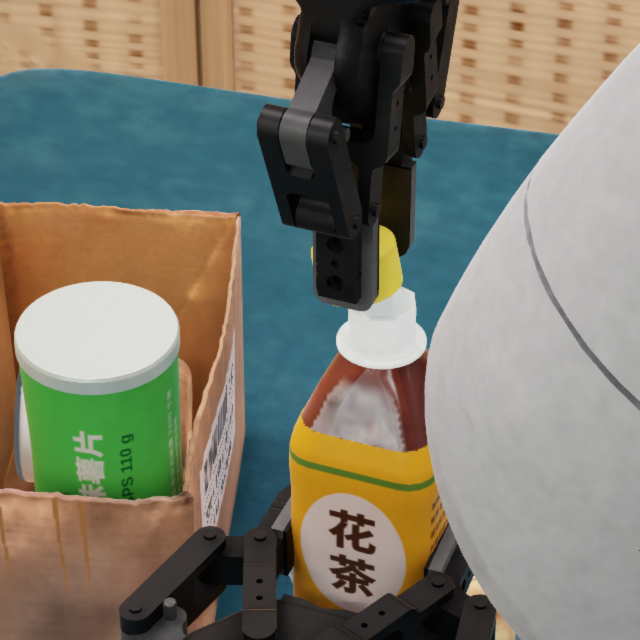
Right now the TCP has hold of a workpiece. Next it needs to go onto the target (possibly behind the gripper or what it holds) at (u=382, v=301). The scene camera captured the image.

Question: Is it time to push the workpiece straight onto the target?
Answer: Not yet. Tilt the workpiece's rear end 9 degrees to the right and 4 degrees toward the viewer, pivoting on its bottom. Shift the workpiece 7.9 mm to the right. Then guide it straight on.
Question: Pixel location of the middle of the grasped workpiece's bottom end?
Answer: (360, 284)
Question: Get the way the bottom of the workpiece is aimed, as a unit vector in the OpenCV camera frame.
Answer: [0.16, 0.84, 0.51]
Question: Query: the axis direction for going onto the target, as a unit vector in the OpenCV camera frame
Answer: [0.00, 0.81, 0.58]
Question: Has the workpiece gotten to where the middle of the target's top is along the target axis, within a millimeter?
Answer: No
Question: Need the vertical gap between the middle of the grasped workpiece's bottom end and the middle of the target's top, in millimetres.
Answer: 7.0 mm
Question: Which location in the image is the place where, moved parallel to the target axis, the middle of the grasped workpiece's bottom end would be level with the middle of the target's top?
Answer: (360, 300)
